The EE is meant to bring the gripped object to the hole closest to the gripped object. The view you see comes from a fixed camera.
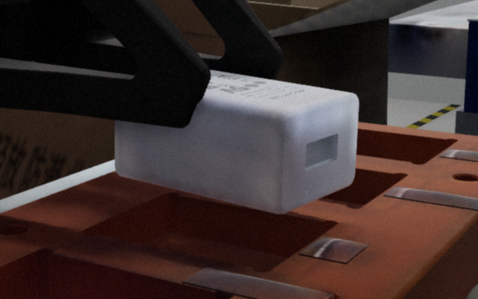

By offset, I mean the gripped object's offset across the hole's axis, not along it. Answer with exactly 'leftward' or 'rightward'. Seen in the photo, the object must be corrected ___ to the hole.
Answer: leftward

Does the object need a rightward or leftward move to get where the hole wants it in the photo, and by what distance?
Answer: Leftward, 5 mm

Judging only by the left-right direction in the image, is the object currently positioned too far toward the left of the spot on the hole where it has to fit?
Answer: No

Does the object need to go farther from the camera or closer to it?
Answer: Closer to the camera, by 9 mm.

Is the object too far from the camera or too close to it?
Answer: Too far from the camera, by 9 mm.

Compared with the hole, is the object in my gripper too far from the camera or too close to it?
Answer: It's too far from the camera.
